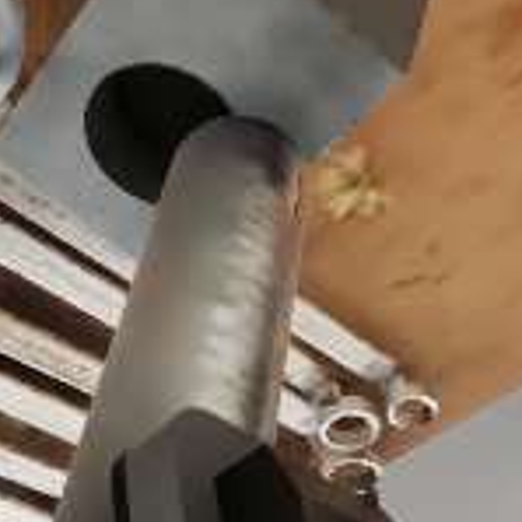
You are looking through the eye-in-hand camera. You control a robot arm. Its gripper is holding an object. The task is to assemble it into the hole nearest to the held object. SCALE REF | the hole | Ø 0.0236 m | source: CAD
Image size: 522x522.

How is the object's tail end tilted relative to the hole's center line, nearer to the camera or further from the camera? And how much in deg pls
Nearer, 12 deg
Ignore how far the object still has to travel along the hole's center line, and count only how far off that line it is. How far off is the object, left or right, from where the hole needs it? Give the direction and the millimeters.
12.5 mm right
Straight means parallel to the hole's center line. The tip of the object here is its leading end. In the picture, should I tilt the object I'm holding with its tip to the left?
No
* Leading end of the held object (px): x=239, y=183
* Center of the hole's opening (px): x=162, y=139
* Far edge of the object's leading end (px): x=212, y=239
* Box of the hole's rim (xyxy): [83, 63, 243, 208]
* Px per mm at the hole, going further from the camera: 5.7
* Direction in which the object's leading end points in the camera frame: [0.16, -0.61, 0.78]
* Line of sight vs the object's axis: 26 deg
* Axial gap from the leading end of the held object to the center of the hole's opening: 3.4 mm
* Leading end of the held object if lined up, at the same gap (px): x=155, y=153
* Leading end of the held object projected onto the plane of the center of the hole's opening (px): x=245, y=169
